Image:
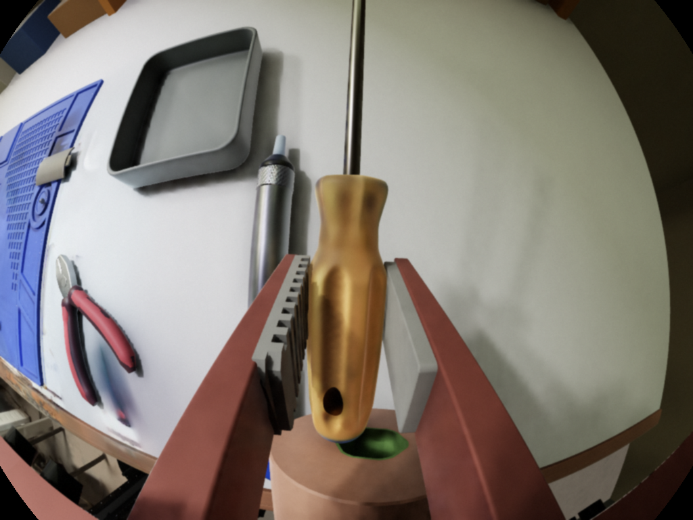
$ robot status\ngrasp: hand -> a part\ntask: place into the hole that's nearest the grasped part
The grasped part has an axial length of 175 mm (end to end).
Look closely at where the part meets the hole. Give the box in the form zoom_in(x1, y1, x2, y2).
zoom_in(140, 170, 450, 480)
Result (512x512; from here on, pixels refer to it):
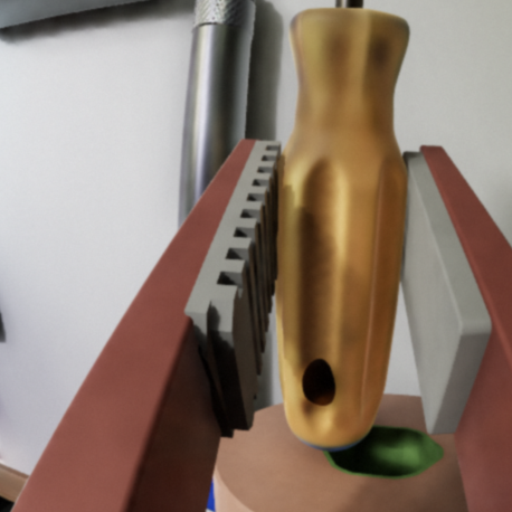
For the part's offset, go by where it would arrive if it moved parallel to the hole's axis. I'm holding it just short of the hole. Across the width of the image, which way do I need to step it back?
To the right.
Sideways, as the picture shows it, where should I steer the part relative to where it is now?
Further right
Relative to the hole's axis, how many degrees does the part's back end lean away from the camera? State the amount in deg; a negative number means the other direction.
-17
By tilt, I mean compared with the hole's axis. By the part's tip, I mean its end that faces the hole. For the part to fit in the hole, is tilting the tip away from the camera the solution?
No
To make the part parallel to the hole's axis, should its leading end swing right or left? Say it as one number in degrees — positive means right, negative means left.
2
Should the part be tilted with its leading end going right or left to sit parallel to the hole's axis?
right
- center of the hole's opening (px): [381, 449]
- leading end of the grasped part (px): [329, 433]
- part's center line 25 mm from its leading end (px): [334, 329]
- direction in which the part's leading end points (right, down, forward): [-0.05, 0.99, 0.13]
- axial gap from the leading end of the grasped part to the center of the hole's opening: 2.0 mm
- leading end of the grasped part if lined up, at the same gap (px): [382, 440]
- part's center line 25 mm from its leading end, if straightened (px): [333, 315]
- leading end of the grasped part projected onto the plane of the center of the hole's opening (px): [329, 441]
